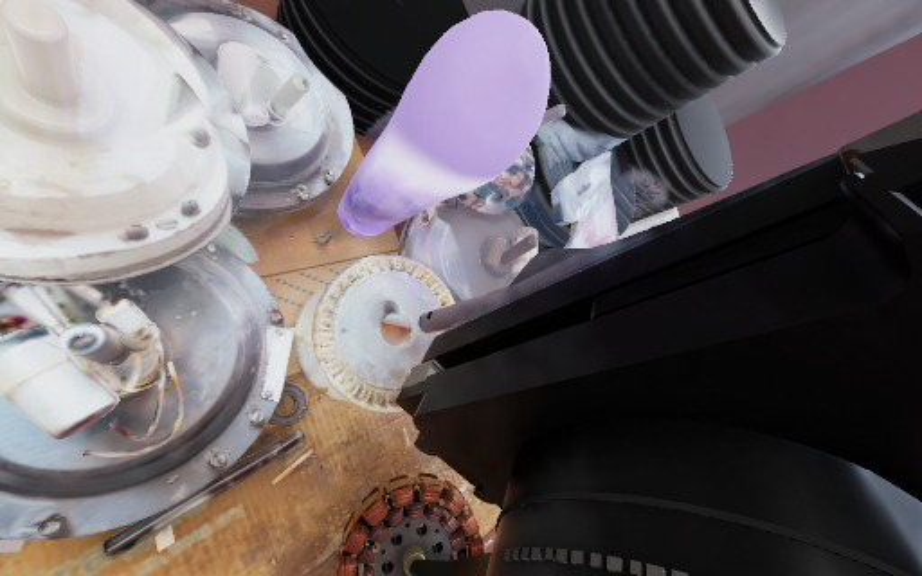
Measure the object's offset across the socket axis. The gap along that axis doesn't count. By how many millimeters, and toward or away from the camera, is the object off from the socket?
7.4 mm toward the camera.
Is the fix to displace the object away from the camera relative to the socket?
Yes
